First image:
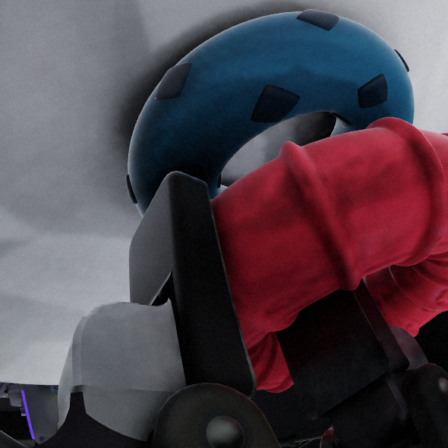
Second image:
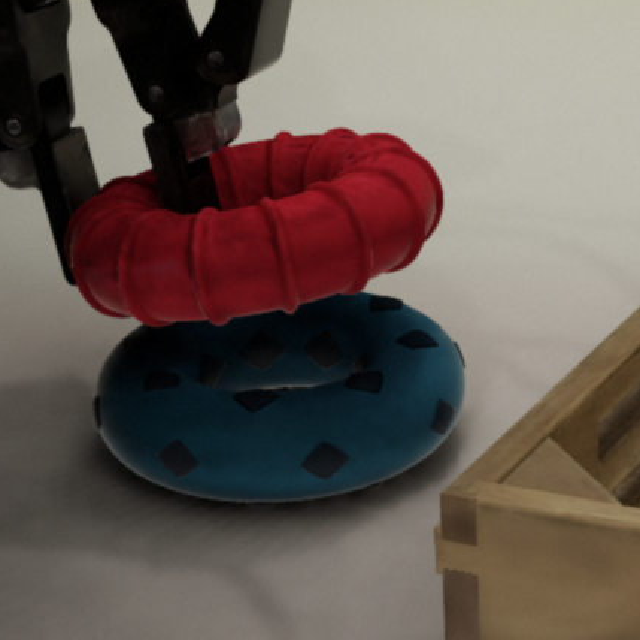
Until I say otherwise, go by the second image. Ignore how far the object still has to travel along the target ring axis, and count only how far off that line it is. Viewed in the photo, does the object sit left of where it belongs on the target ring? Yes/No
Yes
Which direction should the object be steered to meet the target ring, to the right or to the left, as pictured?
It should be steered to the right.
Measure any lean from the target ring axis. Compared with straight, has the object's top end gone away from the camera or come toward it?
Away
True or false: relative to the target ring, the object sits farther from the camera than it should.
False
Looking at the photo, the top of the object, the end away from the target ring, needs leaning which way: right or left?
right
